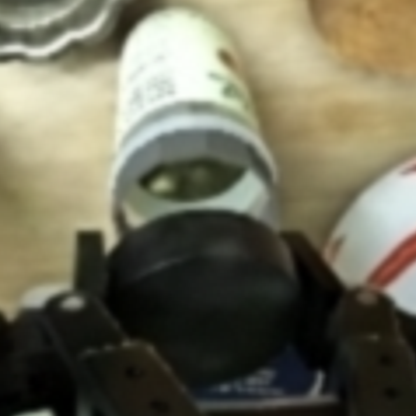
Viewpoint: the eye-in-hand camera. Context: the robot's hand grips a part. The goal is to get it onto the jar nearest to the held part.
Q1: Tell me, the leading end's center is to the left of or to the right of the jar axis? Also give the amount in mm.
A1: Left, 2.1 mm

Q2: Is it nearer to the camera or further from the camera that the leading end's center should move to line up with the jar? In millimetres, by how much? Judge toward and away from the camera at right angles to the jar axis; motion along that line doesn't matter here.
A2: Nearer, 8.9 mm

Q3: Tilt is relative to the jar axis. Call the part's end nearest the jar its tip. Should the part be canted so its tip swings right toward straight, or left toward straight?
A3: Right

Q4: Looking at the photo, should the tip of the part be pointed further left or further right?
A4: It should be pointed further right.
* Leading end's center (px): [194, 285]
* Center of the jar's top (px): [196, 222]
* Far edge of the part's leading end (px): [199, 346]
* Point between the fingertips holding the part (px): [186, 259]
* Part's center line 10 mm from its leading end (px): [199, 314]
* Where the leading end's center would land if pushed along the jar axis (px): [191, 248]
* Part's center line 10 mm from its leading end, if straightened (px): [196, 314]
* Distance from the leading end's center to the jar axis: 9.1 mm
